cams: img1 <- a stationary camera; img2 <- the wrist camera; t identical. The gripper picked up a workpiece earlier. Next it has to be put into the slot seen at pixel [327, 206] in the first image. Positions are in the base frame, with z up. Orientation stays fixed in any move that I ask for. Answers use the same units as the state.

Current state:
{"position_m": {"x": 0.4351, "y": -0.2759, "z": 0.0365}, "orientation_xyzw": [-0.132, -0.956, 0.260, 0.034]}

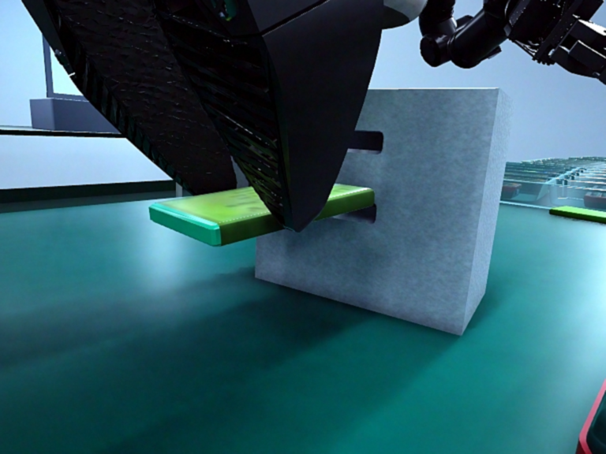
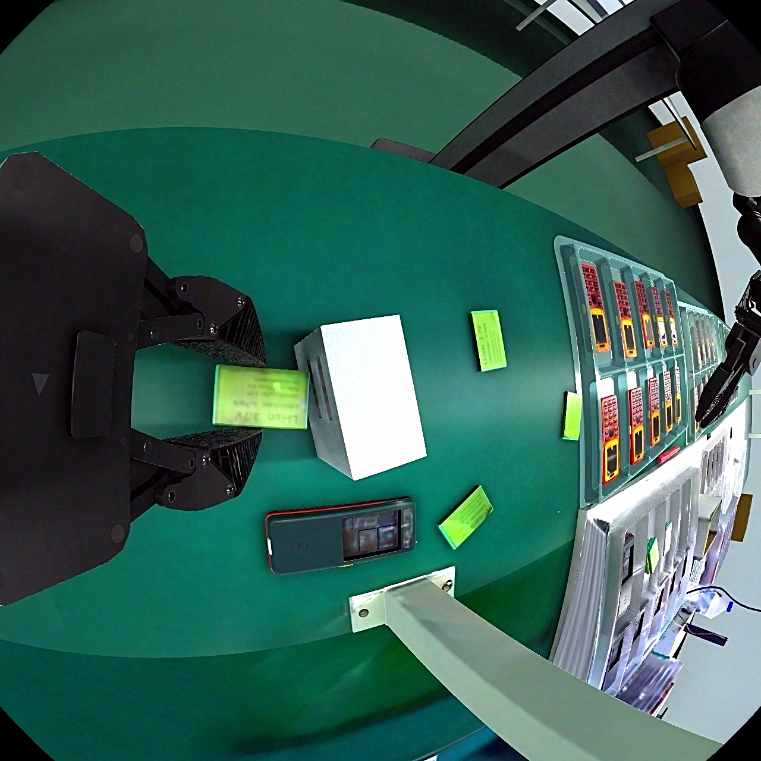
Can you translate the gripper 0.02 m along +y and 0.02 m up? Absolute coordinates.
{"x": 0.4351, "y": -0.2559, "z": 0.0565}
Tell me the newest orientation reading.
[-0.132, -0.956, 0.260, 0.034]
